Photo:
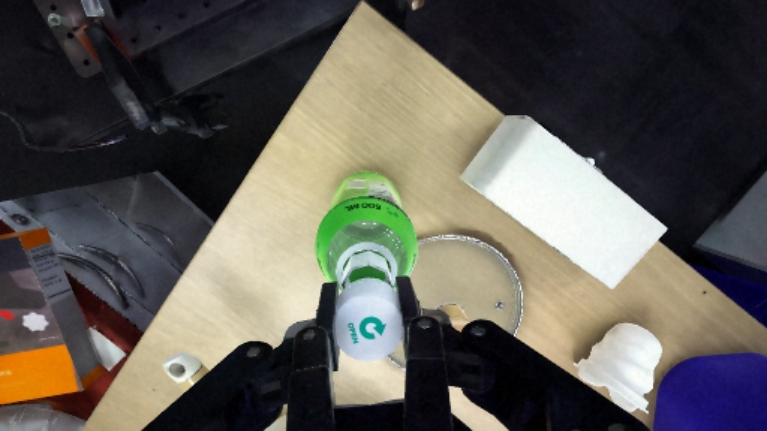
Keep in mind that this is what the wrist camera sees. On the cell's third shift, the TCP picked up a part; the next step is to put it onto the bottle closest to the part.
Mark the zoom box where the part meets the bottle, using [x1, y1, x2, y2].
[290, 230, 440, 380]
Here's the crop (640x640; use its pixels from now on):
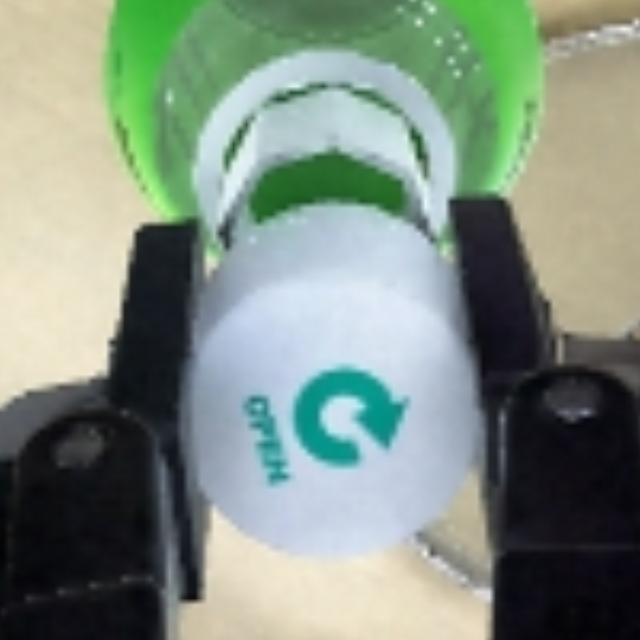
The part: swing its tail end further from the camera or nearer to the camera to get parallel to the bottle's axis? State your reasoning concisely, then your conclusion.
Leading end at (332, 332)
20 mm back along its center line: (333, 416)
If it were straight, that would be at (333, 432)
The difference has a component of 15.3 px nearer to the camera
At about 9.4 px/mm, that's 15.3 / 9.4 = 1.6 mm
Its tail end leans asin(1.6 / 20) = 5° that way, so its leading end points further from the camera
=> further
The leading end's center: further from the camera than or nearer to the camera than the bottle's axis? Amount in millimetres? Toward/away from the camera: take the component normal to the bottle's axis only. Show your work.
Leading end at (332, 332), bottle at (328, 239)
Gap along the axis ≈ 8.9 mm
Pushed straight on, it lands at (331, 295)
Its miss has a component of 55.9 px further from the camera
Scale that way ≈ 8.14 px/mm
Offset = 55.9 / 8.14 = 6.9 mm
=> further, 6.9 mm
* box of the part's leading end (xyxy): [195, 201, 469, 460]
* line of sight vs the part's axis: 23°
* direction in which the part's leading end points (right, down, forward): [-0.04, -0.15, 0.99]
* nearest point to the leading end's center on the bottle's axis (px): (328, 274)
